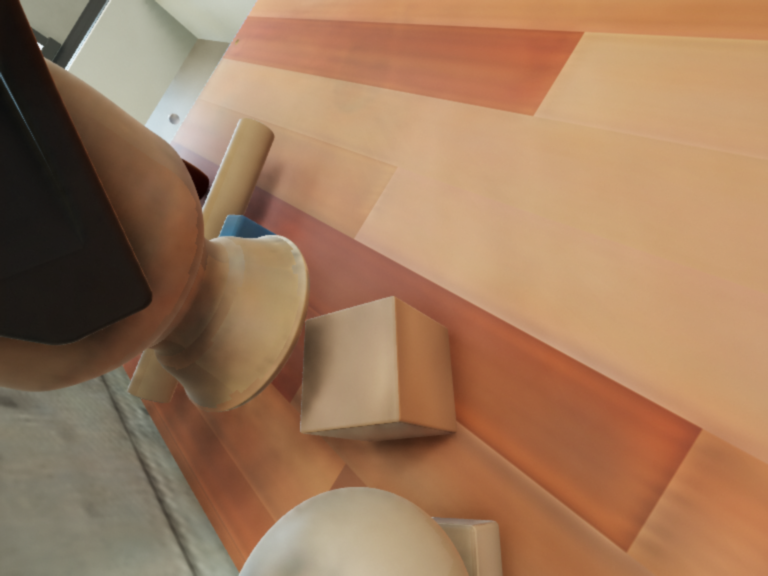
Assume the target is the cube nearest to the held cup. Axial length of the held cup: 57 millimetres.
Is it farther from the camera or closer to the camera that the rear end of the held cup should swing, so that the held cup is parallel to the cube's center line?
closer
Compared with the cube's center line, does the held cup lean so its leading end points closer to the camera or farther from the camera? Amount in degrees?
closer, 4 degrees
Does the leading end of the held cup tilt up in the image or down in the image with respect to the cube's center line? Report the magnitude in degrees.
down, 3 degrees
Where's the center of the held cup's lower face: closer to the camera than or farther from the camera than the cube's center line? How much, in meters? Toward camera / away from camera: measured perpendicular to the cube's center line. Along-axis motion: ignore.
farther, 0.015 m
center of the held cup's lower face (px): [246, 320]
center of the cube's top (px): [346, 364]
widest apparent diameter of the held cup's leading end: 186 px
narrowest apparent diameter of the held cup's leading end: 102 px
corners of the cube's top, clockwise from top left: [305, 317], [395, 294], [398, 423], [298, 432]
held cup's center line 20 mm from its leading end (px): [164, 286]
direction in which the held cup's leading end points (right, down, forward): [0.58, 0.39, 0.71]
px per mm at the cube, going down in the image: 4.3
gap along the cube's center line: 0.020 m
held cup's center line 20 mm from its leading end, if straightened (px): [165, 292]
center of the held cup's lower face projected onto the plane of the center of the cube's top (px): [306, 342]
